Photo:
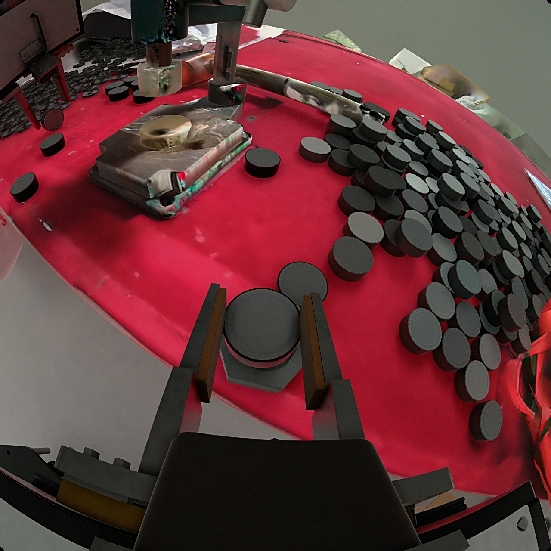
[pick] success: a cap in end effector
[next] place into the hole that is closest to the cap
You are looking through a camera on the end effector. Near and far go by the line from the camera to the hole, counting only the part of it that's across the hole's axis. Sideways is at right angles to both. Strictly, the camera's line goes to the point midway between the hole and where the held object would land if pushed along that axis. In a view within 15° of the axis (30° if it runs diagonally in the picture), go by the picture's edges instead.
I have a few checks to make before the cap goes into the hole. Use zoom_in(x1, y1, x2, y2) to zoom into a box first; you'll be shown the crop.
zoom_in(180, 260, 340, 420)
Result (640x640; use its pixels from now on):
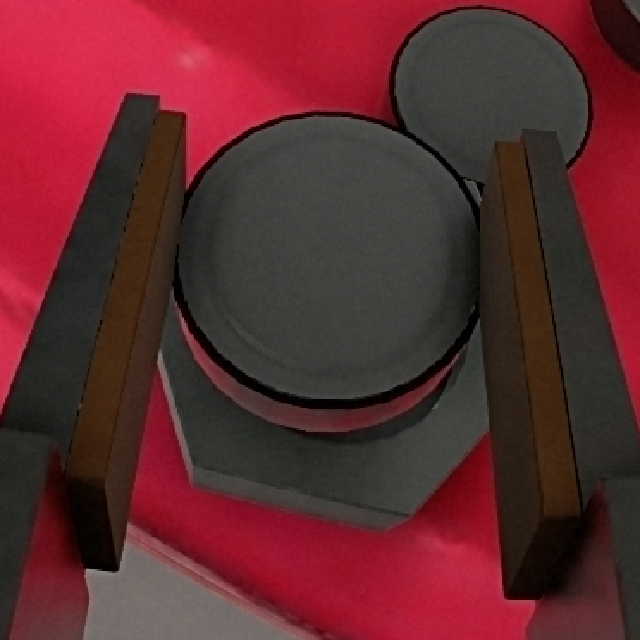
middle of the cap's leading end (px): [324, 292]
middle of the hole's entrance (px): [343, 315]
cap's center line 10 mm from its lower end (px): [329, 263]
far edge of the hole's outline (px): [393, 208]
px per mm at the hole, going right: 7.3
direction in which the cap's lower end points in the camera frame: [-0.10, 0.52, 0.85]
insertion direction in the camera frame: [-0.17, 0.50, 0.85]
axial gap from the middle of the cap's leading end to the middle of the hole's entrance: 18.6 mm
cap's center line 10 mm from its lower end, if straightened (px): [335, 265]
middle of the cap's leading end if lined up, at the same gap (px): [365, 272]
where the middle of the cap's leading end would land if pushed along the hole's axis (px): [307, 333]
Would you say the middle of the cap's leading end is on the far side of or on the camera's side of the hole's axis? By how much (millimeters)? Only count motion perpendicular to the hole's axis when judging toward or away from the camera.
4.5 mm to the camera's side
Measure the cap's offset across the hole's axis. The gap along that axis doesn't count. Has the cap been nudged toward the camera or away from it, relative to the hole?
Toward it
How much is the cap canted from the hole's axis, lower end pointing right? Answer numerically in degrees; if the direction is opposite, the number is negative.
4.4
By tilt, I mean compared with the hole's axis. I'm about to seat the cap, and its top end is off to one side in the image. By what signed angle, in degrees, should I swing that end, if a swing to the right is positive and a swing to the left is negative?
4.4°
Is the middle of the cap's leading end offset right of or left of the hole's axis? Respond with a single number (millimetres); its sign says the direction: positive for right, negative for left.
-3.4
